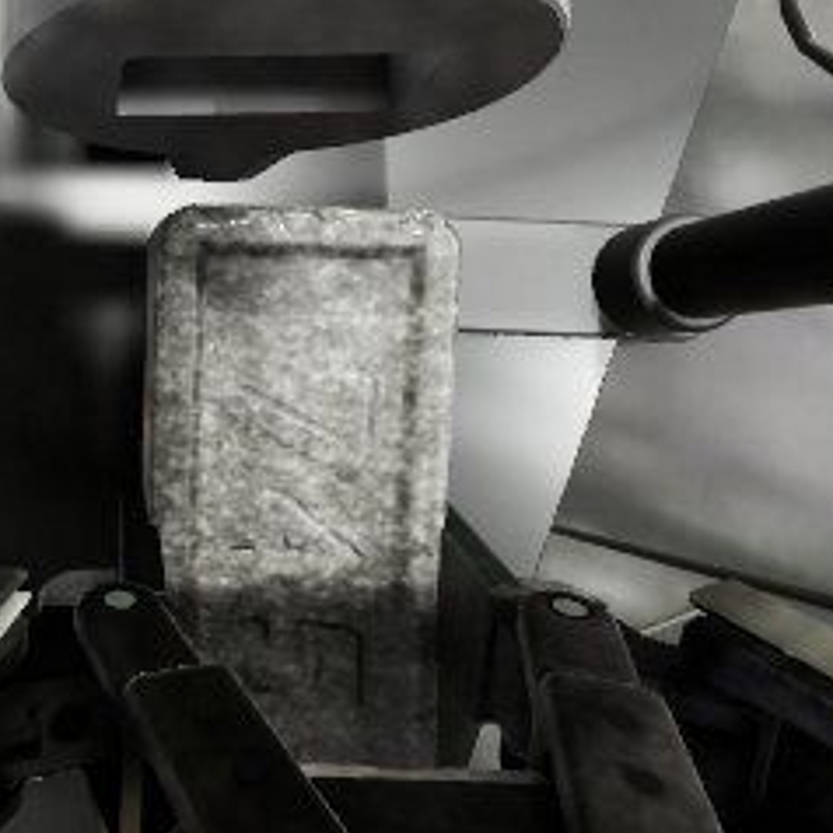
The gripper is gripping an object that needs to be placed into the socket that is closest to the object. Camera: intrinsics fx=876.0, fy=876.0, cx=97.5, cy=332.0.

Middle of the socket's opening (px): (268, 86)
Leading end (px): (293, 204)
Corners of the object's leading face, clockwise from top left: (173, 196), (445, 200), (393, 211), (165, 208)
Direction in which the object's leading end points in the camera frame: [0.02, -1.00, -0.07]
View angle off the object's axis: 86°
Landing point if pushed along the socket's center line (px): (290, 96)

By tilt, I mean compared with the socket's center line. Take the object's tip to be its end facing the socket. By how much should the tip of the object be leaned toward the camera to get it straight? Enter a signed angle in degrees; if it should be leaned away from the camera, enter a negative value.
-7°

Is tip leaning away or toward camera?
toward

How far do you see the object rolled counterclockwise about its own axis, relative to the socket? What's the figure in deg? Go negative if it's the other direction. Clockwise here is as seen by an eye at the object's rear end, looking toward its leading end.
1

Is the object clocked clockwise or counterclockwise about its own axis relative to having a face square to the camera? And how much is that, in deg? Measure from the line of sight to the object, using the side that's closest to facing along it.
Clockwise, 11°

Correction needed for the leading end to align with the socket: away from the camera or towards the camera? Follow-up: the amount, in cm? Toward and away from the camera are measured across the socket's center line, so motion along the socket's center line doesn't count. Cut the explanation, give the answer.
Towards, 0.6 cm

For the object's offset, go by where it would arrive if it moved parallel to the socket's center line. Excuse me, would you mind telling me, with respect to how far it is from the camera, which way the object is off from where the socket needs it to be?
Too far from the camera
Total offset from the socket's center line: 0.7 cm
